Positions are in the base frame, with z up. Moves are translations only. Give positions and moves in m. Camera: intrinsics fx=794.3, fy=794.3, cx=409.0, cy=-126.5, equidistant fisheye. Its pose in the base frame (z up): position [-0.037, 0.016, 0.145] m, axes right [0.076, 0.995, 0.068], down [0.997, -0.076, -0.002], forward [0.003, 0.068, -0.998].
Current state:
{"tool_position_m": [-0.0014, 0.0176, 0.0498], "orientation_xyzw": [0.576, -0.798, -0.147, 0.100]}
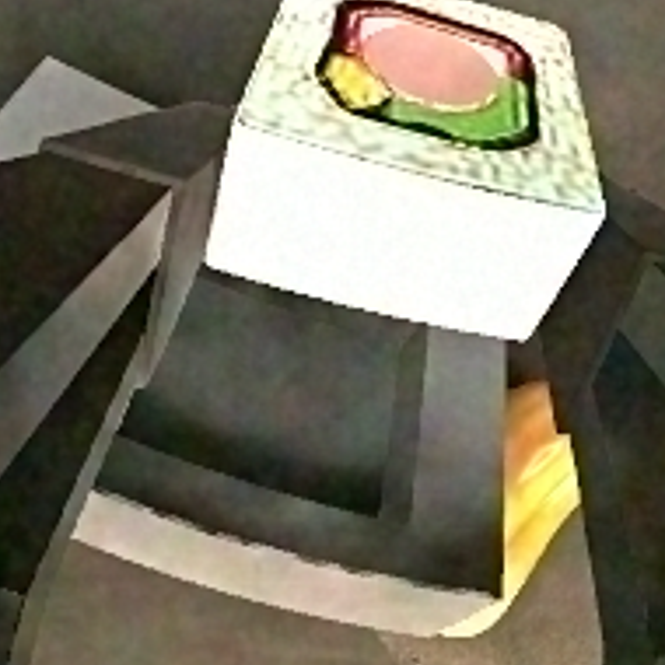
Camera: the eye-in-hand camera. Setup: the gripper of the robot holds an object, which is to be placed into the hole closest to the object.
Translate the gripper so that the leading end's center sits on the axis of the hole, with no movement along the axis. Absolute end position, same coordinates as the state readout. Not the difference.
[0.0011, 0.0151, 0.0584]

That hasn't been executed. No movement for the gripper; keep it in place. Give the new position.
[-0.0014, 0.0176, 0.0498]
